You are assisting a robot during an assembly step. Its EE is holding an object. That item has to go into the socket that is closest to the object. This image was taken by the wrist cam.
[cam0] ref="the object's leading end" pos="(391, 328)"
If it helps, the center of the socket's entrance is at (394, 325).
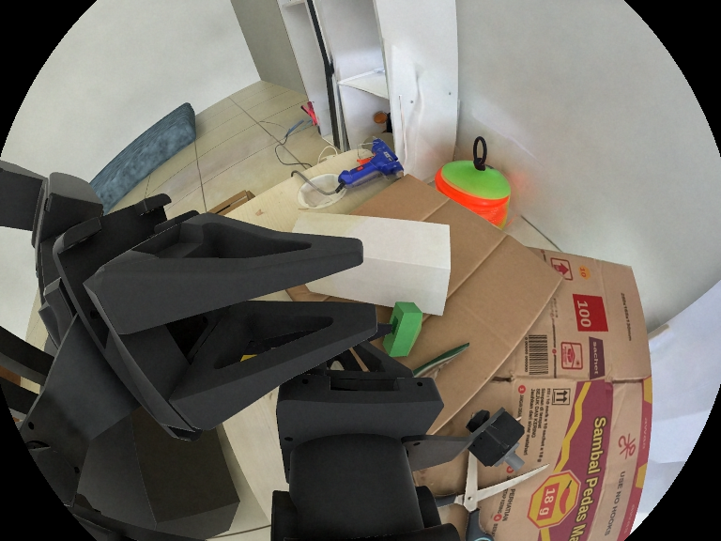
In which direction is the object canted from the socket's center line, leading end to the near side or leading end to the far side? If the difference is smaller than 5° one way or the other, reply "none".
none
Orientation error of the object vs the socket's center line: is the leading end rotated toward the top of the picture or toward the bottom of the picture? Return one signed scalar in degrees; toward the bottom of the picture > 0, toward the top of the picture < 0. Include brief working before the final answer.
Leading end at (391, 328)
50 mm back along its center line: (334, 335)
If it were straight, that would be at (332, 328)
The difference has a component of 7.5 px toward the bottom of the picture
At about 1.3 px/mm, that's 7.5 / 1.3 = 5.8 mm
Its tail end leans asin(5.8 / 50) = 7° that way, so its leading end points toward the top of the picture
Final answer: -7
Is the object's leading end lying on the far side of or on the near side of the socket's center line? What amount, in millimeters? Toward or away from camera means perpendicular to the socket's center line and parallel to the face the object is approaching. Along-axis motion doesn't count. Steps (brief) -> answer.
Leading end at (391, 328), socket at (394, 325)
Gap along the axis ≈ 4.7 mm
Pushed straight in, it lands at (396, 328)
Its miss has a component of 2.4 px to the near side
Scale that way ≈ 0.55 px/mm
Offset = 2.4 / 0.55 = 4.4 mm
Final answer: near side, 4.4 mm
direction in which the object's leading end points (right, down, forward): [0.91, -0.02, 0.40]
